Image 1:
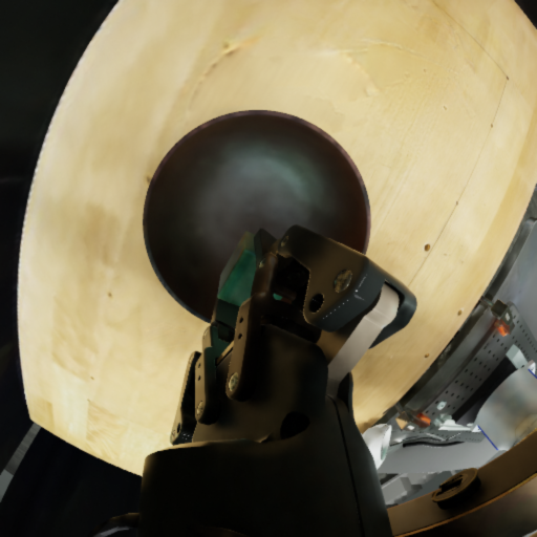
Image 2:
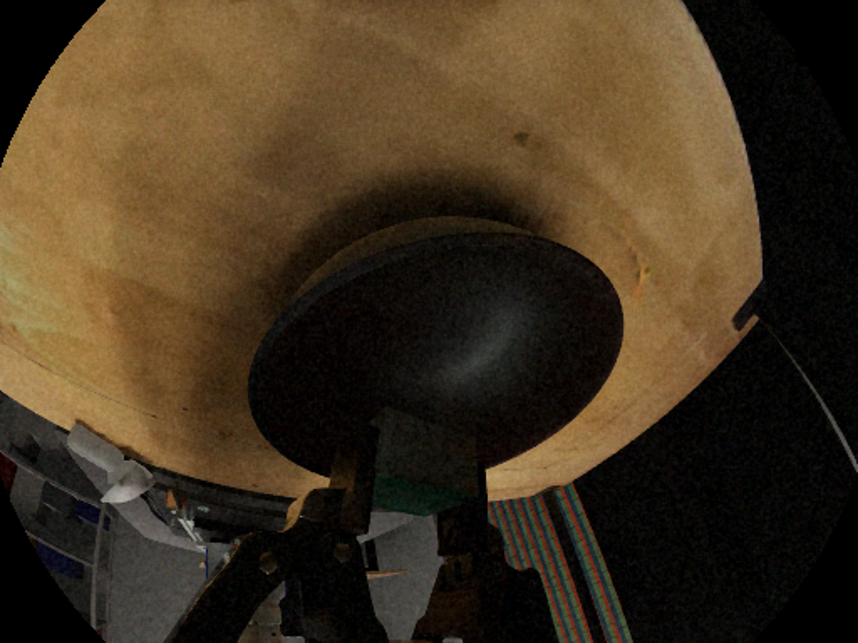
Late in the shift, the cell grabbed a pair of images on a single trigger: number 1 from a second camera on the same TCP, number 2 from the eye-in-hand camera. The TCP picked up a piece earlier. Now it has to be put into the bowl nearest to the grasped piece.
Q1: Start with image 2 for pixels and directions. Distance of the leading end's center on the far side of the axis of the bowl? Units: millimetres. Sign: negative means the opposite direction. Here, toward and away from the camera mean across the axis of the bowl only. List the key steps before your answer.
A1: Image 2: leading end at [409, 440], bowl at [453, 417]
Image 1: leading end at [256, 263], bowl at [258, 231]
Let g be the gap along the axis, d the offset away from image 2's camera, and s the offset to the right in image 2
s ≈ -19.9 mm
In image 2 it looks 4.1 mm out along the axis: 0.87 g + 0.48 d + 0.04 s = 4.1
In image 1 it looks -4.0 mm across the axis (right is positive): 1.0 d - 0.07 s = -4.0
Solving: g = 8.6 mm, d = -5.4 mm
Final answer: -5.4

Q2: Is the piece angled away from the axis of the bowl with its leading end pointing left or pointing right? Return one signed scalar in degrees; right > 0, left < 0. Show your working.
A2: Leading end at [409, 440]
20 mm back along its center line: [405, 486]
If it were straight, that would be at [418, 485]
The difference has a component of 12.6 px left
At about 2.68 px/mm, that's 12.6 / 2.68 = 4.7 mm
Its tail end leans asin(4.7 / 20) = 14° that way, so its leading end points right
Final answer: 14
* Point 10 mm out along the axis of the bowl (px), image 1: [258, 234]
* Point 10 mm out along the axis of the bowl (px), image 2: [459, 437]
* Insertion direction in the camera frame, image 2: [-0.20, -0.65, 0.73]
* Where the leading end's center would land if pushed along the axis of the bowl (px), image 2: [406, 422]
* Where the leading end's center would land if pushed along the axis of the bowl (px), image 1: [256, 259]
